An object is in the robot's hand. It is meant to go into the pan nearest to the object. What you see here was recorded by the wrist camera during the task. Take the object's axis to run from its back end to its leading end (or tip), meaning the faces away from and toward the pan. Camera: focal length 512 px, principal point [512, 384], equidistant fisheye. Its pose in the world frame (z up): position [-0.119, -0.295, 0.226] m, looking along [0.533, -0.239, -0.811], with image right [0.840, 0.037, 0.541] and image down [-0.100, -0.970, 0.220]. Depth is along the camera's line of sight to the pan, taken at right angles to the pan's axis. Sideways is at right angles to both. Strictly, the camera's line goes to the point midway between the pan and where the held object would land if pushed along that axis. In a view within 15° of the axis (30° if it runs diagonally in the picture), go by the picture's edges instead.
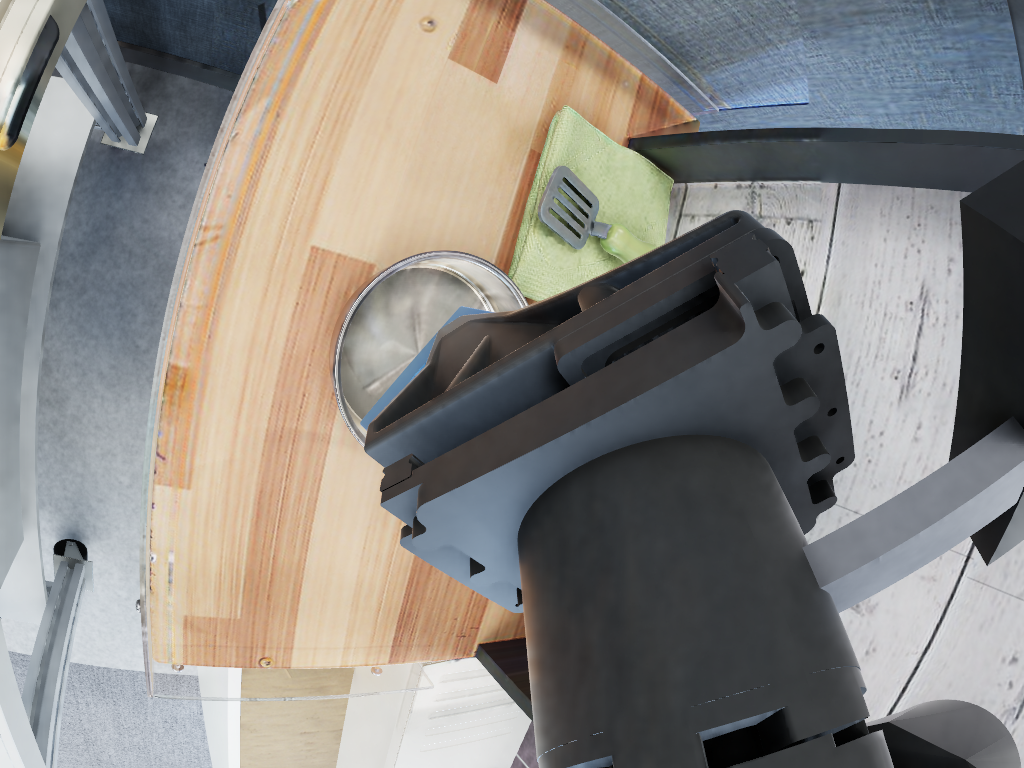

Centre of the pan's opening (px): [446, 365]
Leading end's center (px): [434, 386]
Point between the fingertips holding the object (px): [476, 350]
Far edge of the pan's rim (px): [523, 404]
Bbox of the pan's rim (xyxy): [340, 256, 535, 468]
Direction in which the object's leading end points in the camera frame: [-0.56, -0.22, 0.80]
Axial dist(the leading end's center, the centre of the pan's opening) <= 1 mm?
No
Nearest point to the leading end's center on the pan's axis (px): [465, 374]
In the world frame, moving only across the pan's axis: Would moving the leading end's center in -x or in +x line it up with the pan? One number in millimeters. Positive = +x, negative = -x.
+13.4
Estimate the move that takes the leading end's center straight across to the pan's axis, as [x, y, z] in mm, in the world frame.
[13.4, 3.7, 0.0]
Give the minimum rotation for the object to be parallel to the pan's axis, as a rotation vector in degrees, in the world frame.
[0, -1, 0]
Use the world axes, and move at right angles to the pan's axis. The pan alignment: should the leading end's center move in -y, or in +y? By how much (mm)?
3.7 mm +y
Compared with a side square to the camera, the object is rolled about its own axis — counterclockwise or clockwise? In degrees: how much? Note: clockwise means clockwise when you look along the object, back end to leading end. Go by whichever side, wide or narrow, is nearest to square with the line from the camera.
15 degrees clockwise
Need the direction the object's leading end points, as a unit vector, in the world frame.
[-0.02, 0.00, -1.00]
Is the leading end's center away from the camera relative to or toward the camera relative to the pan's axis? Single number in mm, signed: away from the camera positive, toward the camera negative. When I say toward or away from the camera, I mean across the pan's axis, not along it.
-10.0
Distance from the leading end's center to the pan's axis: 13.9 mm
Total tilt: 1 degree
